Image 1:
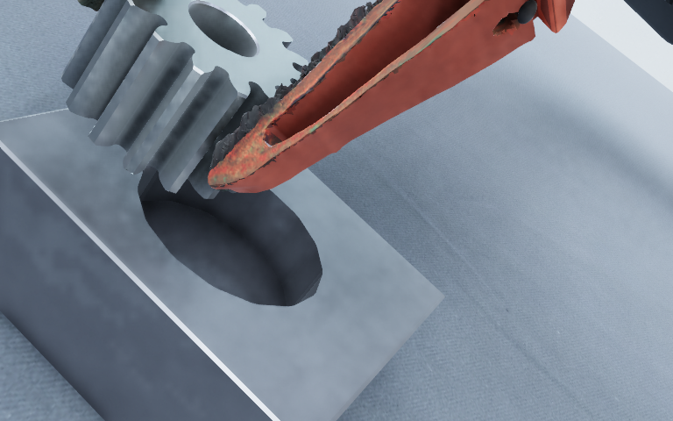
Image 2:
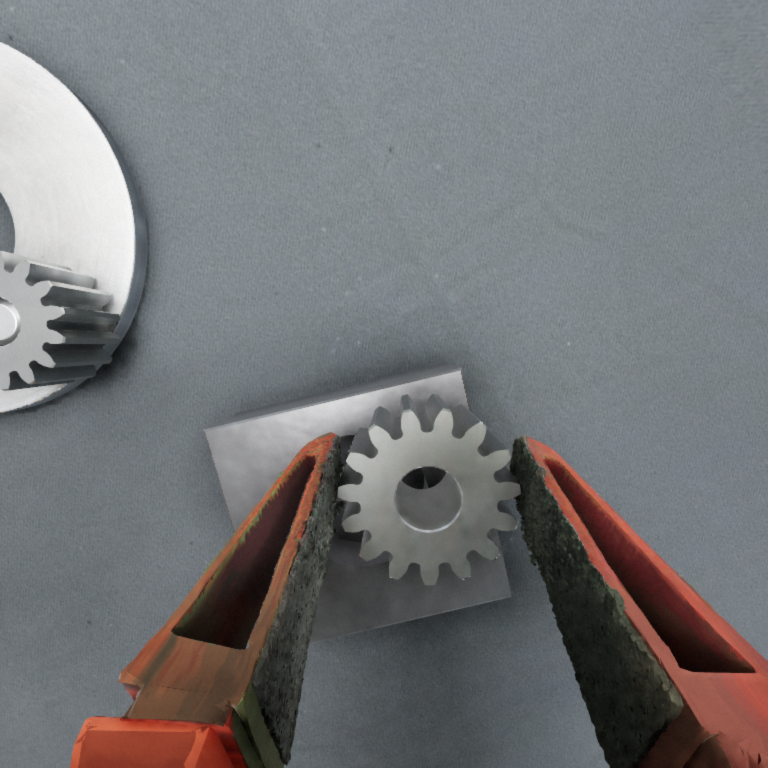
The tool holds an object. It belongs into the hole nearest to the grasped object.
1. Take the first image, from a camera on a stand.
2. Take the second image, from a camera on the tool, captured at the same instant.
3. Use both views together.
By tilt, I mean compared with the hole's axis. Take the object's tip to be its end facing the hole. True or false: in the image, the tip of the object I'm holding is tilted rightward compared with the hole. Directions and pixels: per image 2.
True
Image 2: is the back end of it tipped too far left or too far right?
left
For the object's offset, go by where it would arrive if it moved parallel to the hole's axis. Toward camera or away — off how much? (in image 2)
16 mm toward the camera.
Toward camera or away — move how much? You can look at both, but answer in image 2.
16 mm away from the camera.
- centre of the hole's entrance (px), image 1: (234, 225)
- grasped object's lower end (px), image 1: (160, 122)
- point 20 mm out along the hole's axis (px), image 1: (282, 160)
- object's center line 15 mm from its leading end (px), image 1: (197, 68)
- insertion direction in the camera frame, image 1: [-0.56, 0.70, 0.45]
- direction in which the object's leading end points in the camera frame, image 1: [-0.59, 0.66, 0.47]
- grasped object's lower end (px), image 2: (421, 464)
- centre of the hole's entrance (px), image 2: (361, 501)
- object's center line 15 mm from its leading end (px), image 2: (425, 482)
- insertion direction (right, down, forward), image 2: [-0.02, -0.11, 0.99]
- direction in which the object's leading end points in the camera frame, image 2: [0.04, -0.11, 0.99]
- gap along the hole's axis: 14 mm
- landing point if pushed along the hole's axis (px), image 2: (416, 450)
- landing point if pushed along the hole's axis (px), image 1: (130, 170)
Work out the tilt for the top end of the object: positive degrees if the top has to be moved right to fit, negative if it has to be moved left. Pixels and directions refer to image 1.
-2°
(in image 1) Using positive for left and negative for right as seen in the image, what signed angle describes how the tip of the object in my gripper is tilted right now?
2°
